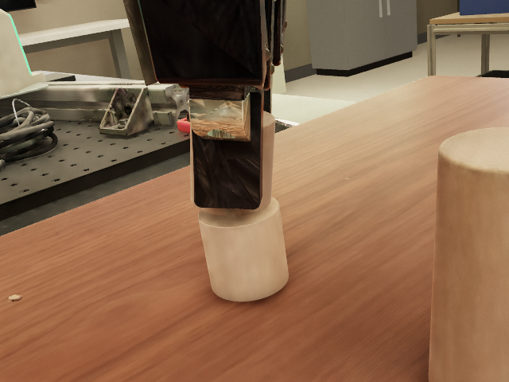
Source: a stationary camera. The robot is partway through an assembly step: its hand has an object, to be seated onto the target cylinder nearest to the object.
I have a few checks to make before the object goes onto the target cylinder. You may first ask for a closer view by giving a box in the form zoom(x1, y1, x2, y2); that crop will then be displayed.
zoom(150, 100, 330, 280)
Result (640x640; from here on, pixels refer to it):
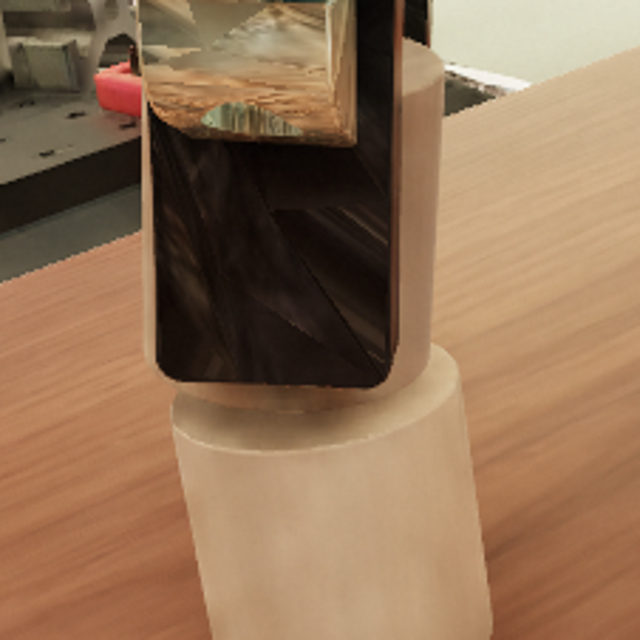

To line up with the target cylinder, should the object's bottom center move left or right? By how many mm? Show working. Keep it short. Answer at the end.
Bottom at [287, 351], target cylinder at [313, 385]
Gap along the axis ≈ 2.8 mm
Pushed straight on, it lands at [291, 376]
Its miss has a component of 20.5 px left
Scale that way ≈ 10.06 px/mm
Offset = 20.5 / 10.06 = 2.0 mm
So: right, 2.0 mm

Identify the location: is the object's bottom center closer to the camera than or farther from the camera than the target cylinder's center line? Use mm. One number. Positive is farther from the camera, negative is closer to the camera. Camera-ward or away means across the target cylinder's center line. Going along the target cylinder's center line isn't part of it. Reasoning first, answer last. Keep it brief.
Bottom at [287, 351], target cylinder at [313, 385]
Gap along the axis ≈ 2.8 mm
Pushed straight on, it lands at [291, 376]
Its miss has a component of 12.6 px farther from the camera
Scale that way ≈ 3.88 px/mm
Offset = 12.6 / 3.88 = 3.2 mm
So: 3.2

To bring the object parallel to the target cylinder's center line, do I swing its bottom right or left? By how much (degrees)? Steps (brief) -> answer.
Bottom at [287, 351]
10 mm back along its center line: [288, 257]
If it were straight, that would be at [272, 257]
The difference has a component of 16.4 px right
At about 10.24 px/mm, that's 16.4 / 10.24 = 1.6 mm
Its back end leans asin(1.6 / 10) = 9° that way, so its bottom points left
So: right, 9°

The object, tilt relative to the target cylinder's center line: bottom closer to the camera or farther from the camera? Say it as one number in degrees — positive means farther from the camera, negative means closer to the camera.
2

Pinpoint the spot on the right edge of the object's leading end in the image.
[429, 349]

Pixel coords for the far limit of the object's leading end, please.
[280, 296]

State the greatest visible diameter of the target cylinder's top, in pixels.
294 px

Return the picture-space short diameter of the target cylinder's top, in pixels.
114 px

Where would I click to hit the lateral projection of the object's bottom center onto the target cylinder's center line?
[309, 359]
